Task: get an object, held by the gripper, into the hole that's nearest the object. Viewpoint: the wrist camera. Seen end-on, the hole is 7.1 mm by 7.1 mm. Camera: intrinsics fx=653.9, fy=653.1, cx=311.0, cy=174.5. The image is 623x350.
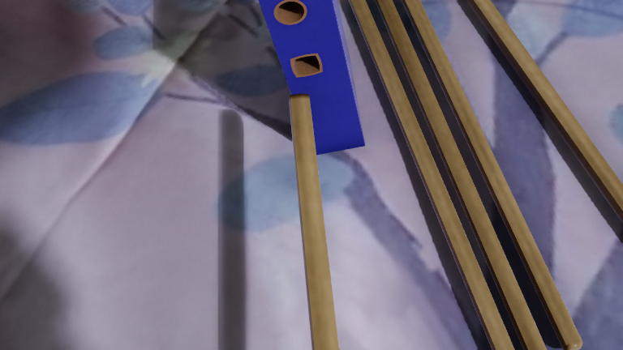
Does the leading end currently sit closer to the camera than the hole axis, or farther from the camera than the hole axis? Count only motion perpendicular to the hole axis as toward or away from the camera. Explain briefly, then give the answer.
Leading end at [299, 98], hole at [306, 65]
Gap along the axis ≈ 8.9 mm
Pushed straight in, it lands at [296, 75]
Its miss has a component of 8.6 px farther from the camera
Scale that way ≈ 2.43 px/mm
Offset = 8.6 / 2.43 = 3.5 mm
Final answer: Farther

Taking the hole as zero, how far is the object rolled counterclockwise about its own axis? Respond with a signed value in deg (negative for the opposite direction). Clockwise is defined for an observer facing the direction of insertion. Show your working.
Across its leading end, its midline runs from [288, 99] to [309, 98]
Matched to the hole, that would run from [289, 100] to [309, 96]
So it's rolled about 13° clockwise
Final answer: -13

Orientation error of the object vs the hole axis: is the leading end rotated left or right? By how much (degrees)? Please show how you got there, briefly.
Leading end at [299, 98]
50 mm back along its center line: [315, 255]
If it were straight, that would be at [316, 258]
The difference has a component of 0.8 px left
At about 4.23 px/mm, that's 0.8 / 4.23 = 0.2 mm
Its back end leans asin(0.2 / 50) = 0° that way
Final answer: 0°

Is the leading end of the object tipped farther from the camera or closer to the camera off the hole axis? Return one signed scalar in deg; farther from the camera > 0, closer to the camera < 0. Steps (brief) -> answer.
If it were straight, the object would be seen about 49° from end-on
It's seen about 48° from end-on
Its back end leans 49 - 48 = 1° closer to the camera, so its leading end points farther from the camera
Final answer: 1

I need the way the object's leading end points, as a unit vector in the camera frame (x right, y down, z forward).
[-0.09, -0.81, 0.58]

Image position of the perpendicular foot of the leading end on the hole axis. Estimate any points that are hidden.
[309, 89]
